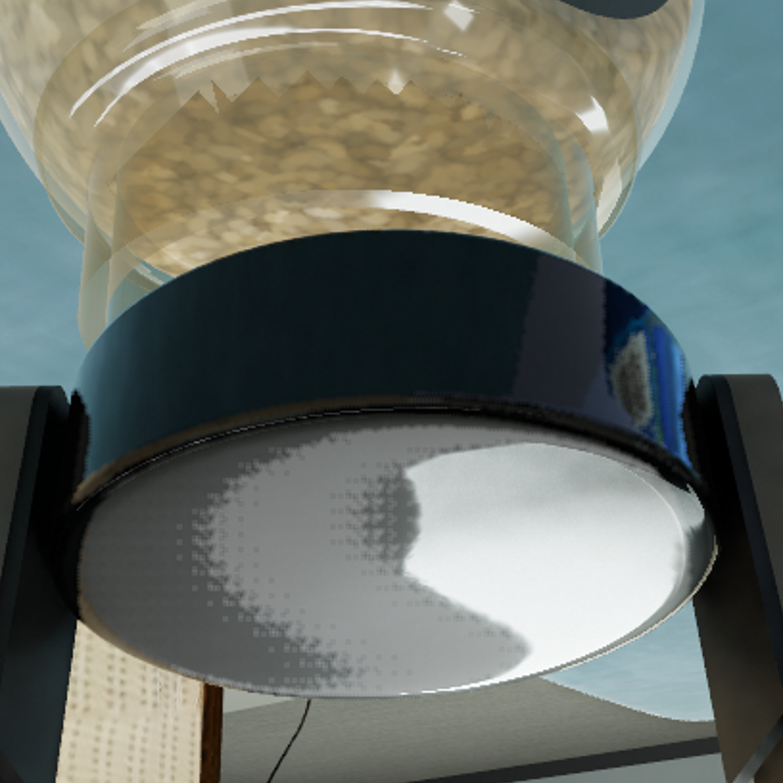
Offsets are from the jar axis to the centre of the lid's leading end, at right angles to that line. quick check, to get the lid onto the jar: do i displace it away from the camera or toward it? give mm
away from the camera, 5.4 mm

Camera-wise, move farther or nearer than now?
Farther

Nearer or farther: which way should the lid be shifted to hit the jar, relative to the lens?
Farther

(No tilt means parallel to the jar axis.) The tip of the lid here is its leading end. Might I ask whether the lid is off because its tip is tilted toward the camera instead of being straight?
No

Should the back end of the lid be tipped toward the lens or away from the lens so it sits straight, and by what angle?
Away from the lens, 9°

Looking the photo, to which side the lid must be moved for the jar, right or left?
Left
